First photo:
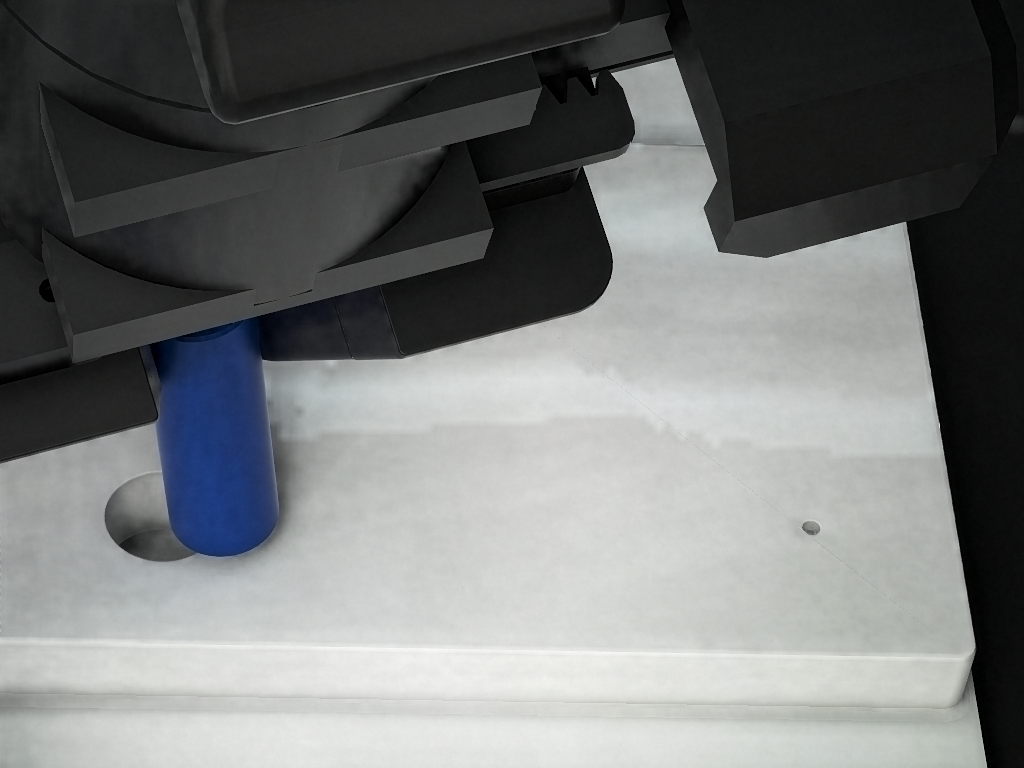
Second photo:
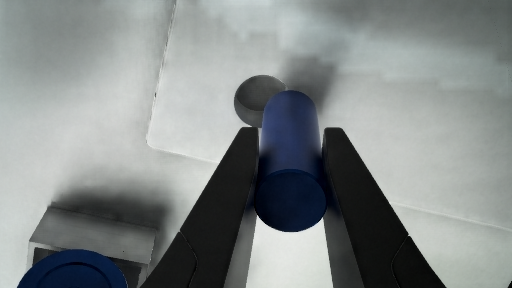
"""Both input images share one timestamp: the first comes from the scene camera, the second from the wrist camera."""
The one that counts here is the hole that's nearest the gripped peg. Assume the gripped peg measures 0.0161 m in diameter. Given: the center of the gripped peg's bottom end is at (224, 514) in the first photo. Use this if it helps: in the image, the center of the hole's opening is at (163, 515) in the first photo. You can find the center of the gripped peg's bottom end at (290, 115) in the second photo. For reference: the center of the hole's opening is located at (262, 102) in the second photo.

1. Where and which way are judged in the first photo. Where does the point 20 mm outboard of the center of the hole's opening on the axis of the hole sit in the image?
(164, 426)
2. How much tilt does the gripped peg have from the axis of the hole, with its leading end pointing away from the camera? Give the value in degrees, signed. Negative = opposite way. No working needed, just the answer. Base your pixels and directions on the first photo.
2
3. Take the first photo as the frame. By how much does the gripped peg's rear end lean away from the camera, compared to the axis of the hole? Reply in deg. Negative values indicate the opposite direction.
-2
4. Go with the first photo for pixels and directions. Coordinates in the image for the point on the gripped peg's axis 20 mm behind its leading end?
(212, 429)
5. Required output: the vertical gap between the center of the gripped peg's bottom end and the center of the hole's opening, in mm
1.9
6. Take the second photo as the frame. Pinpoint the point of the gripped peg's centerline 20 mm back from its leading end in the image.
(290, 144)
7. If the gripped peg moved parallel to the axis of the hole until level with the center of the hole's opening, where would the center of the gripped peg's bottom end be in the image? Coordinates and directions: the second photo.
(289, 112)
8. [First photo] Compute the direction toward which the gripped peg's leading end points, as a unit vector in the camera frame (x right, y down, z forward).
[0.02, 0.64, 0.77]
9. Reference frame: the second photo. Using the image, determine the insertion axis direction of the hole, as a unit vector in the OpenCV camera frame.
[-0.05, -0.43, 0.90]
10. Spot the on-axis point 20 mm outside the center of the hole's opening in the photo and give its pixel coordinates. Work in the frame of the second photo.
(267, 129)
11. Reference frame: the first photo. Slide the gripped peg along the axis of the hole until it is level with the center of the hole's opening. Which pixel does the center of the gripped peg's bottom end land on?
(224, 522)
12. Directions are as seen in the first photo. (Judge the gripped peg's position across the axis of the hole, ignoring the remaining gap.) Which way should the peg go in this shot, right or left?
It should go left.
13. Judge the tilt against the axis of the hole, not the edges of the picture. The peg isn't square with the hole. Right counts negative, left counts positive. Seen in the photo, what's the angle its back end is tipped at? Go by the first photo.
6°
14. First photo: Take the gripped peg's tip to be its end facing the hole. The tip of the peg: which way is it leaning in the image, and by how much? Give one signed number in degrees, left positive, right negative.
-6°
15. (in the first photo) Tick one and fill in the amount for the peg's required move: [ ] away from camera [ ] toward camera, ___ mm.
Away from camera, 1.1 mm
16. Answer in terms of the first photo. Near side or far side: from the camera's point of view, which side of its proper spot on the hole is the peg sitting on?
Near side
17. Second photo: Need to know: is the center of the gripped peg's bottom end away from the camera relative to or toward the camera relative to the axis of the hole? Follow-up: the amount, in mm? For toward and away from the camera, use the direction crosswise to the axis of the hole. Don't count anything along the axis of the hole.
5.4 mm away
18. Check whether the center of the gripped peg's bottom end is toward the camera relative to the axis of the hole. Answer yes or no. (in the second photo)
No
